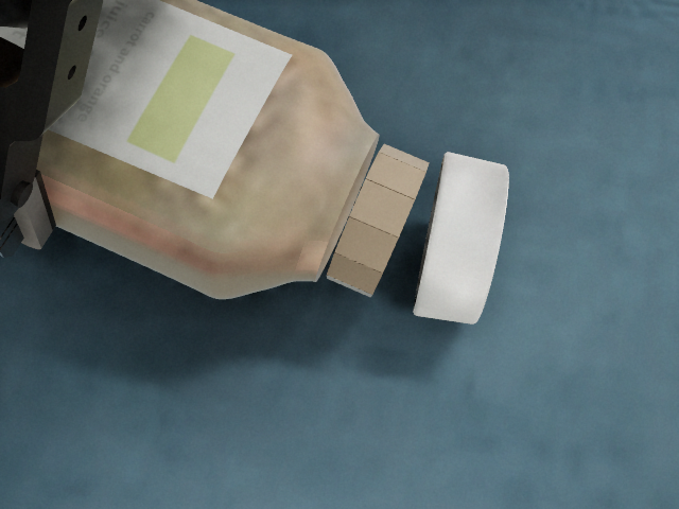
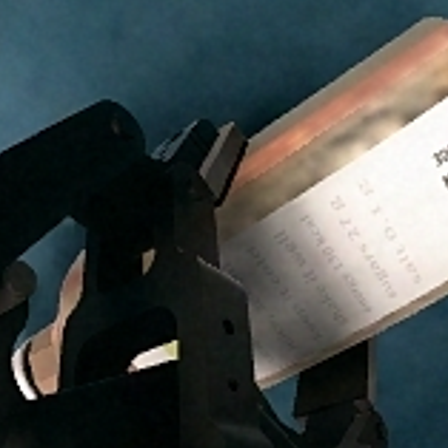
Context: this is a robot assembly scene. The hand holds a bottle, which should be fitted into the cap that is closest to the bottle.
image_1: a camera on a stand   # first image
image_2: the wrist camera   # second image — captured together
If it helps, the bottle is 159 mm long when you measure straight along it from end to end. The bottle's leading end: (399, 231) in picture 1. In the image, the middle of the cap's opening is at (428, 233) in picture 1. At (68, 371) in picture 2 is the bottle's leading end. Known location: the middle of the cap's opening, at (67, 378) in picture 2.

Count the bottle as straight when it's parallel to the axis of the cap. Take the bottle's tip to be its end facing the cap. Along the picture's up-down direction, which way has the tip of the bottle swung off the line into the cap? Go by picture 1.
Downward
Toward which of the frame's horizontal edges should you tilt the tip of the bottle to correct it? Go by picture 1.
Toward the top edge
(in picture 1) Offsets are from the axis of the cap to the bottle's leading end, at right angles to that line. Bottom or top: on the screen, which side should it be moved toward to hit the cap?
top
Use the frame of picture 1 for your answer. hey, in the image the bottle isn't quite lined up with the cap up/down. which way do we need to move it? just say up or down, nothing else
up
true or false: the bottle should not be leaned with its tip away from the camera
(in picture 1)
true
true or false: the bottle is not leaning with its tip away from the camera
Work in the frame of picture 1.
false
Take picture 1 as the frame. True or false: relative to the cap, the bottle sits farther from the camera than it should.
False
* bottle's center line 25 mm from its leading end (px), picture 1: (305, 190)
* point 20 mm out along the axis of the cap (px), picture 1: (350, 218)
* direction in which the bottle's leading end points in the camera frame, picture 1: [0.92, 0.40, -0.04]
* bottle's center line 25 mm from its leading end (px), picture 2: (119, 345)
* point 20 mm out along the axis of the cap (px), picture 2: (100, 348)
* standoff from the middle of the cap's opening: 7.1 mm
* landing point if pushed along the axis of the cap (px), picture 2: (56, 381)
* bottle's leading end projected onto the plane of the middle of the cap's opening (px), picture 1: (428, 236)
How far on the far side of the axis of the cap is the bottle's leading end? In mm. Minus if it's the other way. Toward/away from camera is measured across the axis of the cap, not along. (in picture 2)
-5.9
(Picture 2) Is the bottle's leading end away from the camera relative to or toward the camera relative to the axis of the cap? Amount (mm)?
toward, 5.9 mm
